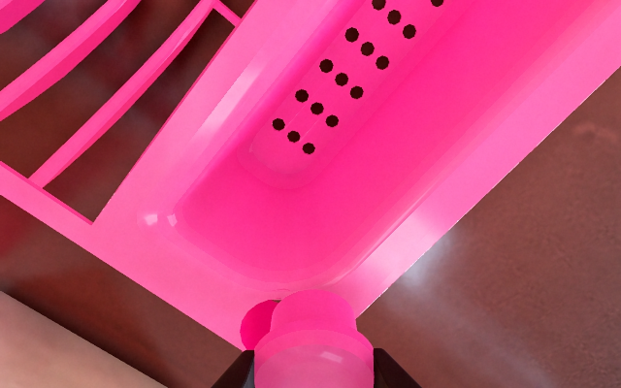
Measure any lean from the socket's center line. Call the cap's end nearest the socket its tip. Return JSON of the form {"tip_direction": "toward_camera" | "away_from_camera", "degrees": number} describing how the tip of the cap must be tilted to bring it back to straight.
{"tip_direction": "away_from_camera", "degrees": 9}
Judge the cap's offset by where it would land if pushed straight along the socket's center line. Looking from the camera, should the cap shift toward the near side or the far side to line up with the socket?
Far side
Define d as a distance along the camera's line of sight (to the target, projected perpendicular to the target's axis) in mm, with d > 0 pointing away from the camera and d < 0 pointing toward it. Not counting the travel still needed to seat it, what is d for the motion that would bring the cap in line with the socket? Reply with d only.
9.0
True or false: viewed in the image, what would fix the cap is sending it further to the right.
False
